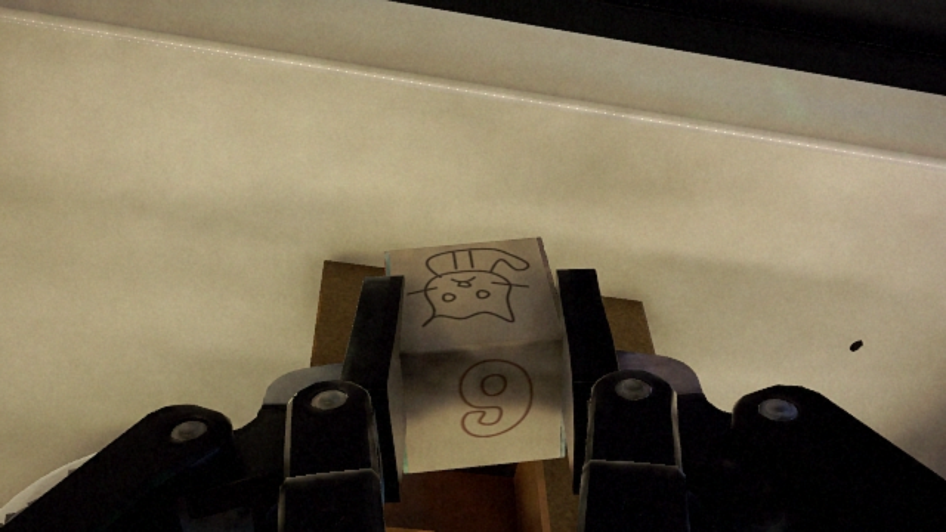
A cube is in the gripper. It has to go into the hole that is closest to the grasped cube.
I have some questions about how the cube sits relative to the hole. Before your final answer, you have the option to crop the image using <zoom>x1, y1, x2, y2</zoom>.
<zoom>270, 112, 690, 532</zoom>
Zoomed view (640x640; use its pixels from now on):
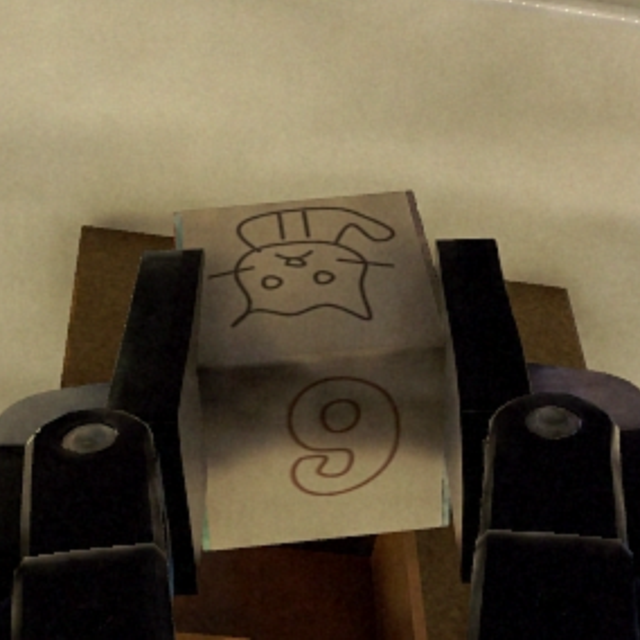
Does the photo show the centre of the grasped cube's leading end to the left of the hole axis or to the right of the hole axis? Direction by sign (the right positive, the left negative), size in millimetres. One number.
-0.5
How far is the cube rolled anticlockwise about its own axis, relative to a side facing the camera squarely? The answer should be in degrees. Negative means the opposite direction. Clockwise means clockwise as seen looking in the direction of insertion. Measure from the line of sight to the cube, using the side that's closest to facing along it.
5
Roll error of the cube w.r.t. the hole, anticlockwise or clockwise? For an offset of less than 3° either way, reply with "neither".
anticlockwise
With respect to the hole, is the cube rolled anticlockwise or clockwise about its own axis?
anticlockwise
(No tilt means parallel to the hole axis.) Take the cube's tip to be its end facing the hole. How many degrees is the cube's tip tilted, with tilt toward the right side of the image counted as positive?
13°
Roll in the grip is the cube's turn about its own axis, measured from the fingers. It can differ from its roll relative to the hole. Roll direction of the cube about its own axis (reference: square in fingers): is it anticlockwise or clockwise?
anticlockwise
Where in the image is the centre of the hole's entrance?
(291, 548)
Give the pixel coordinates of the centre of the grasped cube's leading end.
(313, 454)
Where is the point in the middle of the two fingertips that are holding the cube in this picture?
(319, 322)
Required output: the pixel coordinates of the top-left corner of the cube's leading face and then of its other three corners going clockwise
(190, 387), (410, 365), (449, 529), (202, 555)
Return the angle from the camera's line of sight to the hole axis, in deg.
42
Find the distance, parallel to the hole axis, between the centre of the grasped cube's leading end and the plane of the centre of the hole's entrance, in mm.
17.7 mm
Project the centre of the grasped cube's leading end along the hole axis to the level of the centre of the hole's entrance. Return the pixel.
(287, 547)
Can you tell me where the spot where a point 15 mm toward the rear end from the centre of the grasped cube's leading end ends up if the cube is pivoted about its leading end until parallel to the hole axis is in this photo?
(336, 367)
